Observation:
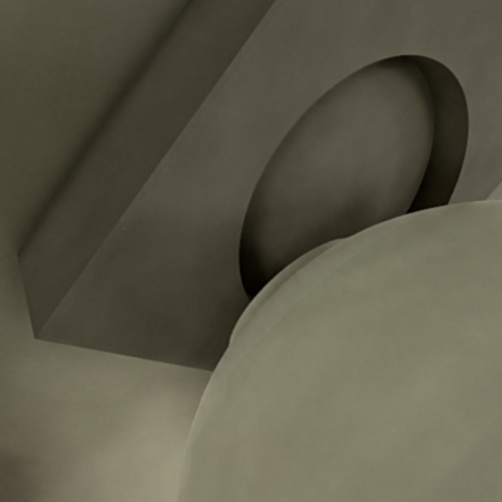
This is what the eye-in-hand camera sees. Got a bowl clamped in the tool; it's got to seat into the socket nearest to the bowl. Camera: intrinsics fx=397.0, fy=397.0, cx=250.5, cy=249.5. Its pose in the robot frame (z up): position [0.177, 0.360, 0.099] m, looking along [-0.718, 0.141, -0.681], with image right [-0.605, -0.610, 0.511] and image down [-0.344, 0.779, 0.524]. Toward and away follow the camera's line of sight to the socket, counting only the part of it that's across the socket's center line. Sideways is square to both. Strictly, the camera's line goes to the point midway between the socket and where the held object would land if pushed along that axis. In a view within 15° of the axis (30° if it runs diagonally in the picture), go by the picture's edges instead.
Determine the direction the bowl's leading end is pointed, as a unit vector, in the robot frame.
[0.18, -0.06, -0.98]
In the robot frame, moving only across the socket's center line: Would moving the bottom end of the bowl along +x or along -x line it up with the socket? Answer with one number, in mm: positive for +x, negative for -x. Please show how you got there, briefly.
Move down in the image ≈ -31.6 mm, along [0.04, 1.00, 0.00]
Move farther from the camera ≈ 2.3 mm, along [-1.00, 0.04, 0.00]
x: -31.6 × 0.04 + 2.3 × -1.0 = -3.6 mm
=> -3.6
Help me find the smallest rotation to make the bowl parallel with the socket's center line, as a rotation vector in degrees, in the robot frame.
[4, 11, 0]
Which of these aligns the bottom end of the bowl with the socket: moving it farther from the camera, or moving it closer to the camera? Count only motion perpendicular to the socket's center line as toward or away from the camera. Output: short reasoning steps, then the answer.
Leading end at (300, 305), socket at (364, 213)
Gap along the axis ≈ 5.3 mm
Pushed straight in, it lands at (289, 294)
Its miss has a component of 4.6 px closer to the camera
Scale that way ≈ 1.99 px/mm
Offset = 4.6 / 1.99 = 2.3 mm
=> Farther
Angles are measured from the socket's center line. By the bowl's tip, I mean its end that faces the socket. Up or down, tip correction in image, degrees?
Down 3°
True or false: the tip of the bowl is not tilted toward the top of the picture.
False
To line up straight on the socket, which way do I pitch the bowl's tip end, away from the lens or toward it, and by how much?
Away from the lens, 11°
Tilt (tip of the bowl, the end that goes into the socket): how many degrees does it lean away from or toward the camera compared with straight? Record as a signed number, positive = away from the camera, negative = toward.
-11°
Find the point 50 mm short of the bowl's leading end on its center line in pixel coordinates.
(448, 468)
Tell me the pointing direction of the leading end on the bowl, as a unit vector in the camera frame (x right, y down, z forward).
[-0.57, -0.63, 0.53]
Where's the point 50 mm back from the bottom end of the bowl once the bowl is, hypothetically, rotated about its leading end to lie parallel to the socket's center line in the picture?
(452, 463)
